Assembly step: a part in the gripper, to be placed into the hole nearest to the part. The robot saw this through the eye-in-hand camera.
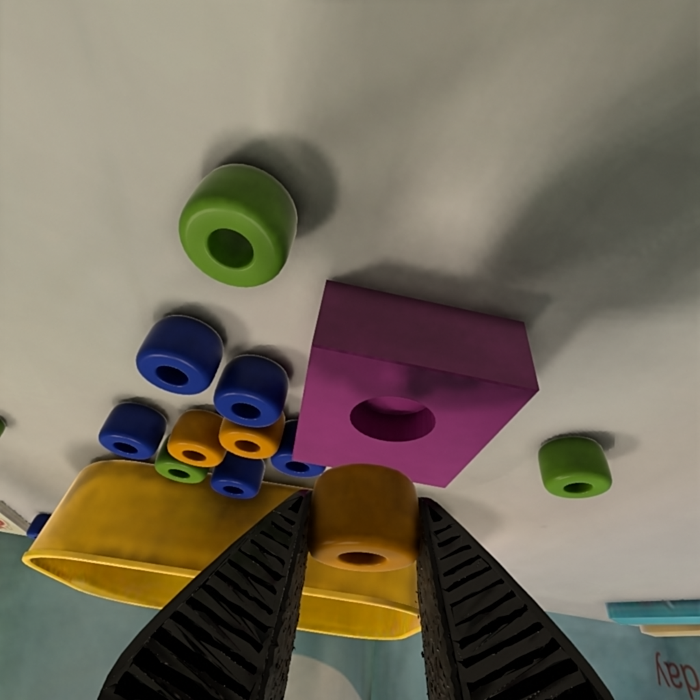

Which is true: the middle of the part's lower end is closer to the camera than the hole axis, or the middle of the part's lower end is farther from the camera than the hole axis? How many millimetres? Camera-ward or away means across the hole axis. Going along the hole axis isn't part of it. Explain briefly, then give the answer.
Leading end at (365, 482), hole at (392, 421)
Gap along the axis ≈ 28.2 mm
Pushed straight in, it lands at (373, 396)
Its miss has a component of 22.8 px closer to the camera
Scale that way ≈ 1.66 px/mm
Offset = 22.8 / 1.66 = 13.7 mm
Final answer: 13.7 mm closer

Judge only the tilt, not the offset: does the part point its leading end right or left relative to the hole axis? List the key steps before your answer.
Leading end at (365, 482)
10 mm back along its center line: (363, 520)
If it were straight, that would be at (361, 520)
The difference has a component of 1.9 px right
At about 3.93 px/mm, that's 1.9 / 3.93 = 0.5 mm
Its back end leans asin(0.5 / 10) = 3° that way, so its leading end points left
Final answer: Left

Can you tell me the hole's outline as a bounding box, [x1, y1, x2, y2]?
[349, 396, 435, 441]

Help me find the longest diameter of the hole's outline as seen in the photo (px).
86

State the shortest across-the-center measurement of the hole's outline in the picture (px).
45

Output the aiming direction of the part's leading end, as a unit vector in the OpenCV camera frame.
[0.06, -0.75, 0.65]

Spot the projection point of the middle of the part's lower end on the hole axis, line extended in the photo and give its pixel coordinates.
(387, 503)
